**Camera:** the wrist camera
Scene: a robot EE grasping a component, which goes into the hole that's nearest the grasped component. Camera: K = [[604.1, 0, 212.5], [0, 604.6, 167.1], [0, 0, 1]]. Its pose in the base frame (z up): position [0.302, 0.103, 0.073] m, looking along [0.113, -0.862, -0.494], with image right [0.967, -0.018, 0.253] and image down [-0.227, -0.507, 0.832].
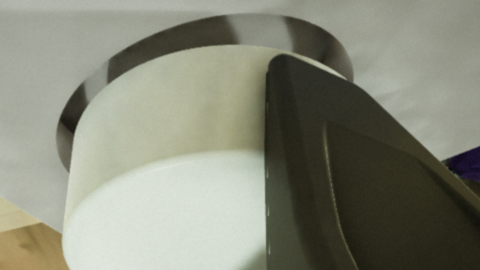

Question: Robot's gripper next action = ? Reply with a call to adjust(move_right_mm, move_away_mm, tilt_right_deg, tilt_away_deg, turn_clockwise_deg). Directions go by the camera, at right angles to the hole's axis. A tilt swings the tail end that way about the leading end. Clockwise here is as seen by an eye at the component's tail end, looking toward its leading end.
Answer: adjust(-0.8, 0.4, 11, 9, 0)

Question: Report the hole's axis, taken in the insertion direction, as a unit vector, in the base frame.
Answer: [0.00, 0.00, -1.00]

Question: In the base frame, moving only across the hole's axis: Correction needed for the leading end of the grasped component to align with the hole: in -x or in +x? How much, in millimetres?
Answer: -x, 0.7 mm

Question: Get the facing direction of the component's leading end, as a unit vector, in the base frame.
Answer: [0.21, -0.12, -0.97]
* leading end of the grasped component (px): [225, 157]
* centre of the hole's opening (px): [209, 126]
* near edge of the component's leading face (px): [196, 46]
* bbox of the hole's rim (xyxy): [56, 13, 352, 203]
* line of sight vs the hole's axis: 56.5°
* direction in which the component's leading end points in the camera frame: [-0.04, -0.79, 0.61]
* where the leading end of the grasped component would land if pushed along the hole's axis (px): [214, 123]
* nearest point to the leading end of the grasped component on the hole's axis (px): [220, 160]
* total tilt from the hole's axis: 14.1°
